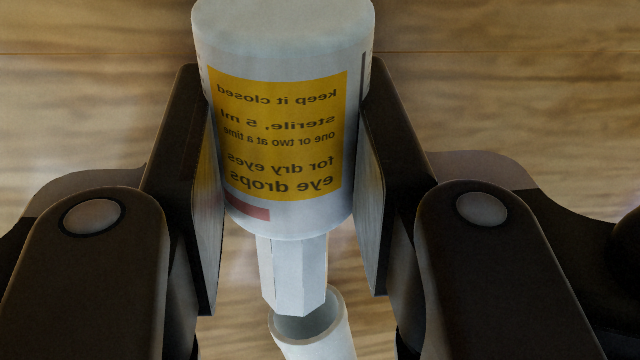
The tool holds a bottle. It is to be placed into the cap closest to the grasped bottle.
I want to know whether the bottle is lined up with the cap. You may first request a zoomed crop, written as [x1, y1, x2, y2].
[170, 30, 500, 360]
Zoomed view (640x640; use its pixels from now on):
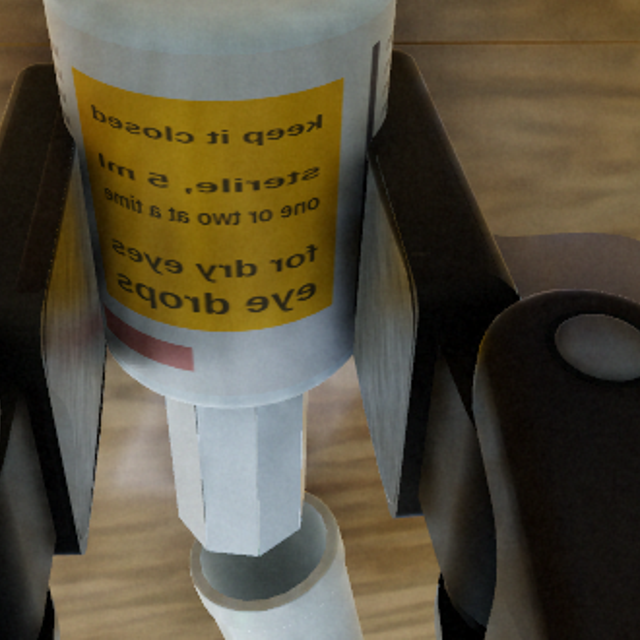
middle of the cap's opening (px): (262, 544)
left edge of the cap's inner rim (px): (201, 569)
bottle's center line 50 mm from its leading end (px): (227, 127)
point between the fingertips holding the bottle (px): (226, 148)
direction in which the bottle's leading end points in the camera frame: [-0.01, 0.76, 0.65]
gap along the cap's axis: 11 mm
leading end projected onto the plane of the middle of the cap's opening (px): (265, 562)
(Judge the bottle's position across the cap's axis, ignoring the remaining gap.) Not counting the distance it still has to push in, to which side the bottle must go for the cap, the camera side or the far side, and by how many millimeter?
To the far side, 3 mm.
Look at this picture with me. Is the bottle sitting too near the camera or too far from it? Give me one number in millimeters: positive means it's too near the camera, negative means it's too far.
+3 mm
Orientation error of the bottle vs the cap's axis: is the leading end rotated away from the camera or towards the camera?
away
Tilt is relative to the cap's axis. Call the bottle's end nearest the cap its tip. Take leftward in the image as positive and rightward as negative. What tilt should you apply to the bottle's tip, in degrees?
-11°
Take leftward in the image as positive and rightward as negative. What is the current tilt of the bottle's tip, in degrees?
11°
